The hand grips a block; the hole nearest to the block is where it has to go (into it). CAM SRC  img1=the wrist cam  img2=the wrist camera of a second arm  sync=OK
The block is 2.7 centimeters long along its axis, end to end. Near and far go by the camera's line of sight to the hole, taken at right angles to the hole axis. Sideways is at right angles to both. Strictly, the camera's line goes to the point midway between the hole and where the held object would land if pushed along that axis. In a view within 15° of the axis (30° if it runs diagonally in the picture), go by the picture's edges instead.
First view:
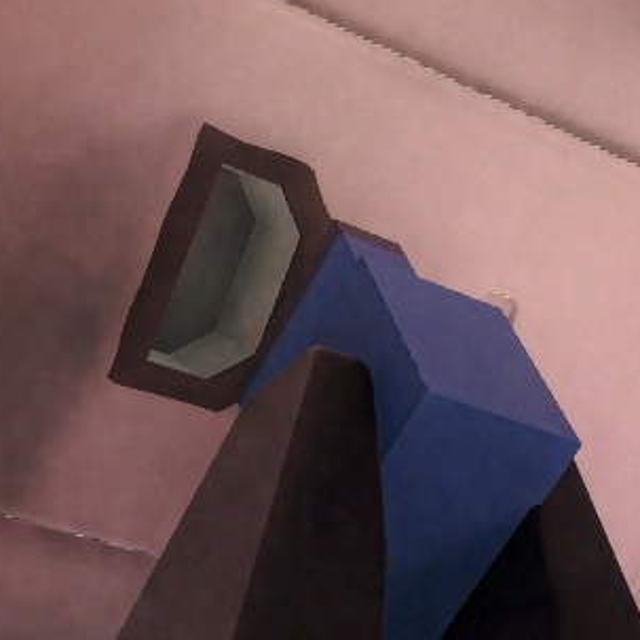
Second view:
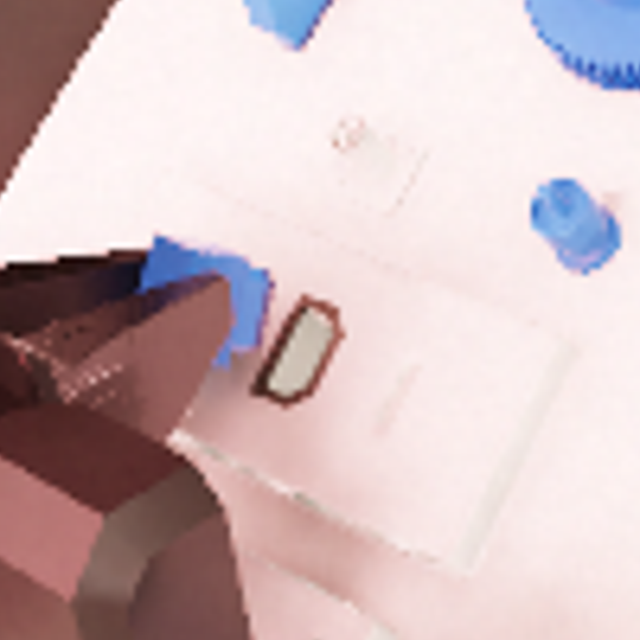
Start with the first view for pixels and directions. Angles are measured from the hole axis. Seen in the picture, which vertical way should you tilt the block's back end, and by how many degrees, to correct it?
Up, 22.8°

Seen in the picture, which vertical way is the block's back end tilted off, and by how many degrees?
Down, 22.8°
